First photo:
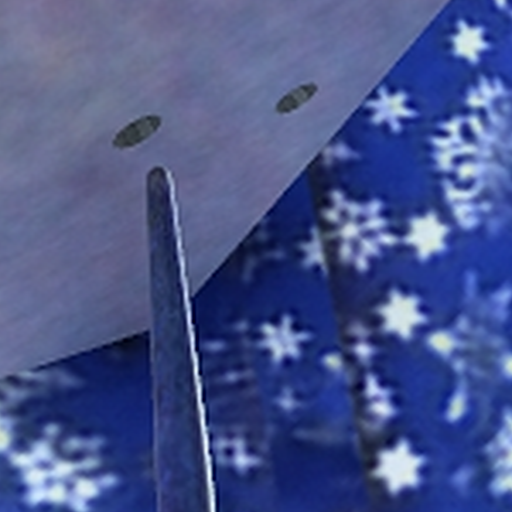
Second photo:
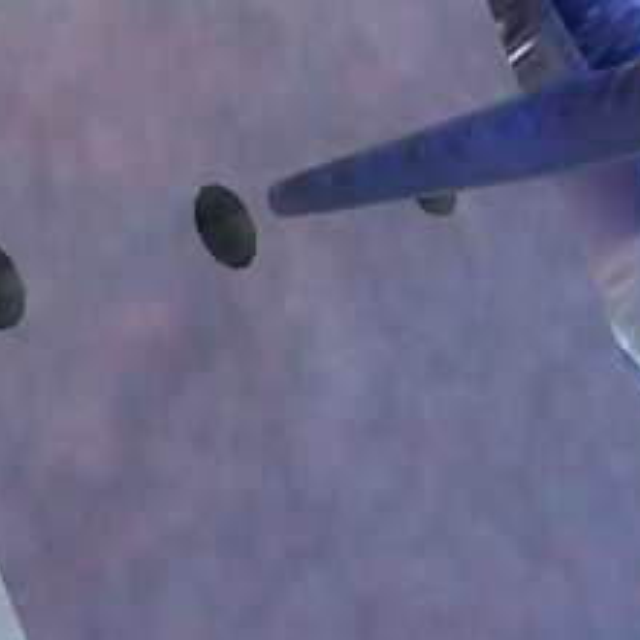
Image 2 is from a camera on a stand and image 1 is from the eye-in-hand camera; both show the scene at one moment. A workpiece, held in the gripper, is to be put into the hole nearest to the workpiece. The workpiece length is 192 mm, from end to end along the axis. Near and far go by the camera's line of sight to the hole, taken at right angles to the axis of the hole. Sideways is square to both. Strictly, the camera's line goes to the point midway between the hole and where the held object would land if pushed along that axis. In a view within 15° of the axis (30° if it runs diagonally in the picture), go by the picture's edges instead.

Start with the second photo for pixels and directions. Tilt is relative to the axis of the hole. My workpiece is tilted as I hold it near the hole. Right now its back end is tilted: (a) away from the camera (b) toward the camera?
b
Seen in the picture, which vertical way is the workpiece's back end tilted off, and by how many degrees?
Down, 5°
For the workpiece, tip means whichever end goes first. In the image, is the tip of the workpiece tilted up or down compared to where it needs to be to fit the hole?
up
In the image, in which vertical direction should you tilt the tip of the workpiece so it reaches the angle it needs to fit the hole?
Down
